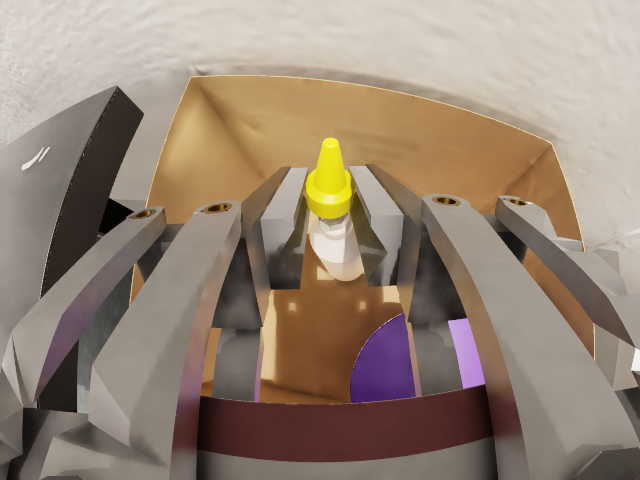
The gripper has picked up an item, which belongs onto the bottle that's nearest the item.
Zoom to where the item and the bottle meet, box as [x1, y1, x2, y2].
[250, 100, 390, 240]
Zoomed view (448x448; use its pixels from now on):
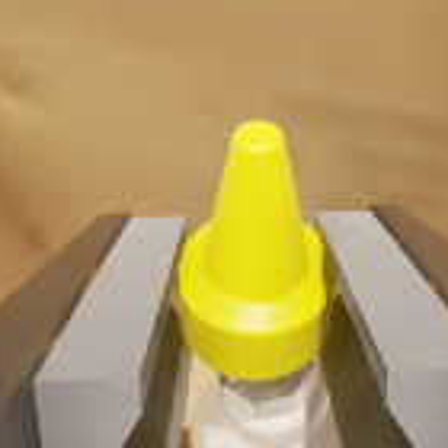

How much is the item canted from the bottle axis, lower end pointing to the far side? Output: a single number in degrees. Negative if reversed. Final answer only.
-9

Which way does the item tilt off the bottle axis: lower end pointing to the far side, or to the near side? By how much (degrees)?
Near side, 9 degrees
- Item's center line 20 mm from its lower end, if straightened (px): (234, 248)
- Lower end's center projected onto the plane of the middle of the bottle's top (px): (265, 357)
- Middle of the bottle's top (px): (263, 355)
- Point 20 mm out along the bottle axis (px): (247, 297)
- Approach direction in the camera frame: [0.15, 0.27, 0.95]

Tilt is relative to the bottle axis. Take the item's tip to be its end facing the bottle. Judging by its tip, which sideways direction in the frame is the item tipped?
Left

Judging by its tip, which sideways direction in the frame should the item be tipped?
Right
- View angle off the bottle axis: 23 degrees
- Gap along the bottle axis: 13.9 mm

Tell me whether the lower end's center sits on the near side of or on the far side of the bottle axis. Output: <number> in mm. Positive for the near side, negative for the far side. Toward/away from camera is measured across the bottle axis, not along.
0.5
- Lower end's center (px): (255, 319)
